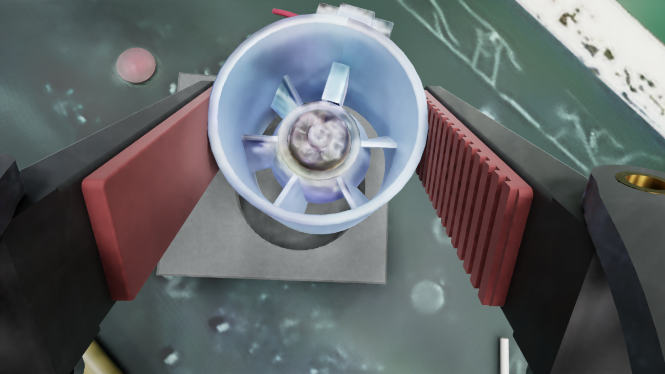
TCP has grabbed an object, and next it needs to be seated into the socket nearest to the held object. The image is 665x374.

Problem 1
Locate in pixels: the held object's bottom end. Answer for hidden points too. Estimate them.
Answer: [320, 162]

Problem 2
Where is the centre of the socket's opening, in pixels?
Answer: [301, 184]

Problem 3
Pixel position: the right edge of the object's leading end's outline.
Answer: [391, 163]

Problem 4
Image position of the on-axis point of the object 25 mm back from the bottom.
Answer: [319, 145]

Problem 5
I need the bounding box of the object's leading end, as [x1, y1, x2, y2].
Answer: [248, 95, 390, 234]

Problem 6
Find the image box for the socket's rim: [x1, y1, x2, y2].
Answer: [234, 121, 365, 250]

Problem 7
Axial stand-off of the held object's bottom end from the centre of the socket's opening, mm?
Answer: Unclear when looking along the axis: about 20 to 39 mm. A look from the side would help.

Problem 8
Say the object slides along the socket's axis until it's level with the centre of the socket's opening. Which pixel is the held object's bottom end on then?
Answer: [315, 176]

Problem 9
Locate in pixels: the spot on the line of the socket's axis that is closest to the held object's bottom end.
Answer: [303, 172]

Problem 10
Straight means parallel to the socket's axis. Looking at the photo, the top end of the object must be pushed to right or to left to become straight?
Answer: right

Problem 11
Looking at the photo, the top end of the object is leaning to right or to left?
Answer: left

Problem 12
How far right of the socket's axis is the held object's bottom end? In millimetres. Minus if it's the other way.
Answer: 6

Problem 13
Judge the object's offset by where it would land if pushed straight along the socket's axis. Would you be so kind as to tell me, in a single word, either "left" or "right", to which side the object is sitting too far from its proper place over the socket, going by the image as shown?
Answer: right

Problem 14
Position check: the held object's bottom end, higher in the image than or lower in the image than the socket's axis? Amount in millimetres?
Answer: 4 mm higher

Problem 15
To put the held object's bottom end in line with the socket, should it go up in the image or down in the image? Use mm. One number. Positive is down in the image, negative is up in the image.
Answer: 4
